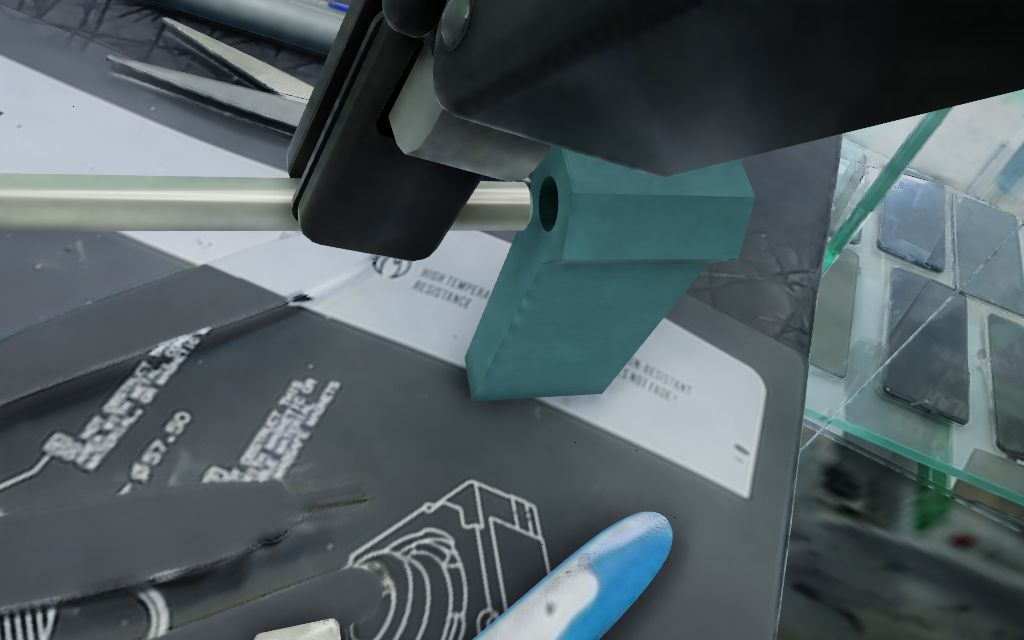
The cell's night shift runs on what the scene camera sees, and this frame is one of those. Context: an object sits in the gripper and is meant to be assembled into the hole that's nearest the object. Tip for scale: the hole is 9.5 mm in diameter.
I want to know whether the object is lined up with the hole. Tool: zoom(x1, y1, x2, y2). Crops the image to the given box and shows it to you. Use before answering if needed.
zoom(510, 150, 640, 280)
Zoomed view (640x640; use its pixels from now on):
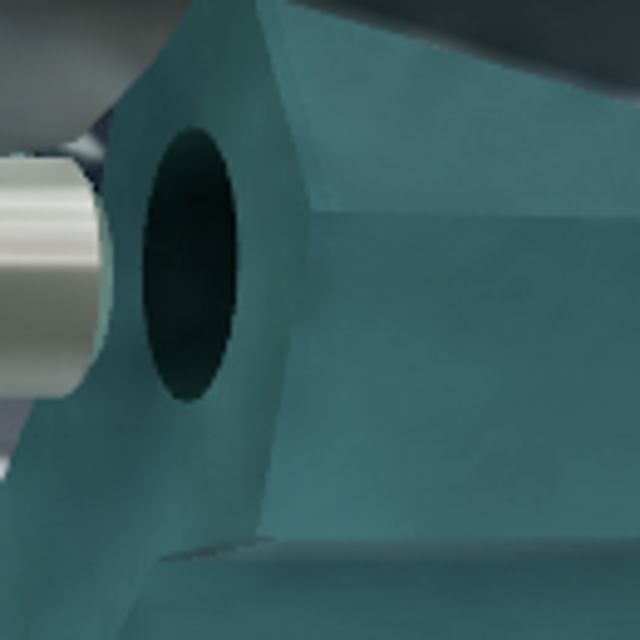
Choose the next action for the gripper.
Shift the object 3.6 mm farther from the camera. Then slide it straight in.
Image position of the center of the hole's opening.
(188,265)
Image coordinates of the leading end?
(83,277)
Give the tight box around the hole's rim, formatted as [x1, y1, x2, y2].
[141, 125, 238, 403]
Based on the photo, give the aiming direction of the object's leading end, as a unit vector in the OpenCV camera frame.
[0.95, -0.03, 0.30]
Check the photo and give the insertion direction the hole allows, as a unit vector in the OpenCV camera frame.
[0.95, -0.03, 0.31]
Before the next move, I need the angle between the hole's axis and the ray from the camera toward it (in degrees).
69
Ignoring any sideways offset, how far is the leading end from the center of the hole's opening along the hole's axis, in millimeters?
5.1 mm
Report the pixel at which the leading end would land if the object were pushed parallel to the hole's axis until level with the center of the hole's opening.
(226,280)
